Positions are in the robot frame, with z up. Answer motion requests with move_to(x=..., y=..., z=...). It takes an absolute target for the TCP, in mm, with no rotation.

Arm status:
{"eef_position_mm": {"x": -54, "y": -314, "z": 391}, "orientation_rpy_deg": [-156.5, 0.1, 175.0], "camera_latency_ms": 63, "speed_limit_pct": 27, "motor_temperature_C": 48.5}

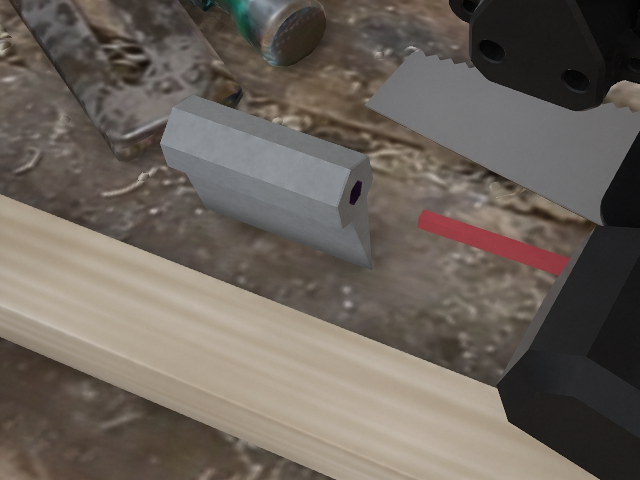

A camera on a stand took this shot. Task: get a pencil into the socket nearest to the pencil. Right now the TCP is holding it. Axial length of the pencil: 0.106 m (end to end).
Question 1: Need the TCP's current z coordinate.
391 mm
